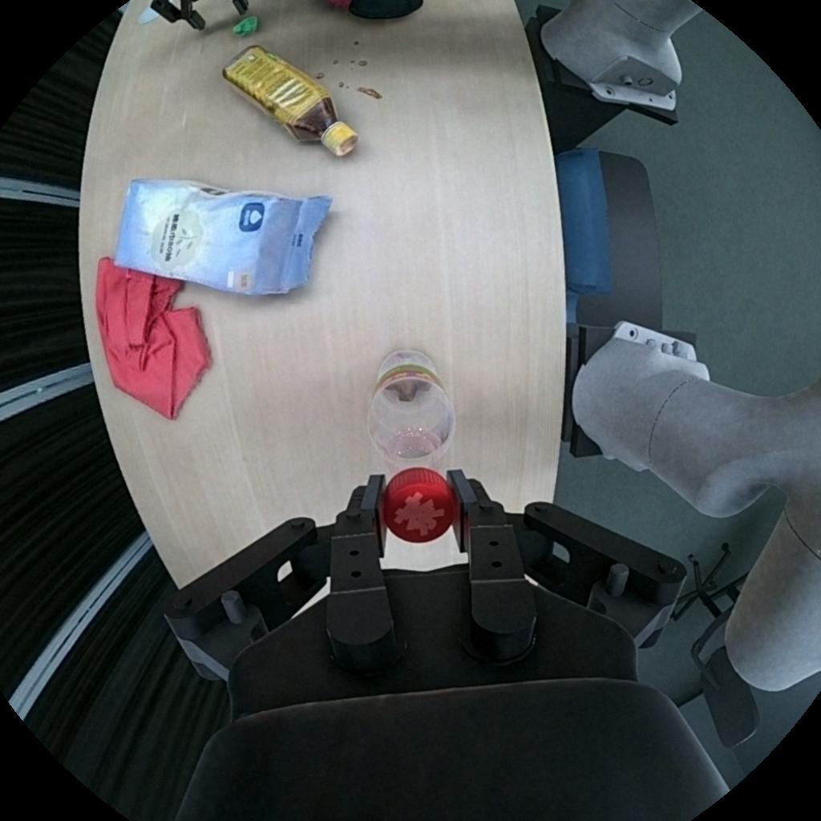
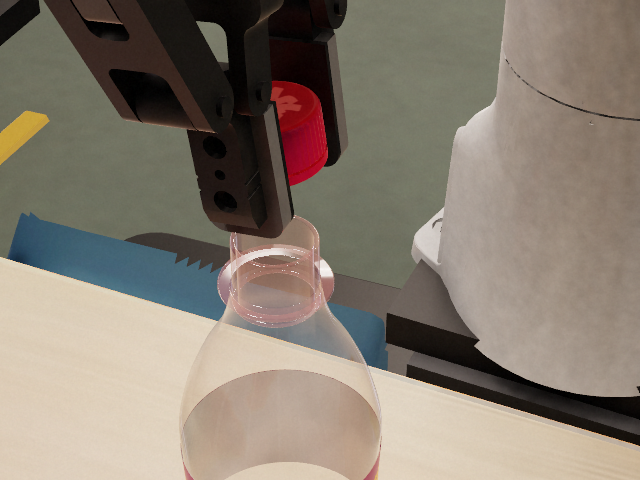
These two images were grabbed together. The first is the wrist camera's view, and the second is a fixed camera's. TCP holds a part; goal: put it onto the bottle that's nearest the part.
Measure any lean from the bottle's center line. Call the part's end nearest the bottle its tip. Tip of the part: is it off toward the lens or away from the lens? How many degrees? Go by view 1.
Away from the lens, 7°
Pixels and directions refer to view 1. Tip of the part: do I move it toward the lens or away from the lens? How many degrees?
Toward the lens, 7°
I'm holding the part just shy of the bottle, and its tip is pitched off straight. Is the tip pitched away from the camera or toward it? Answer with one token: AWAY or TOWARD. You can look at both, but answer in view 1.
AWAY
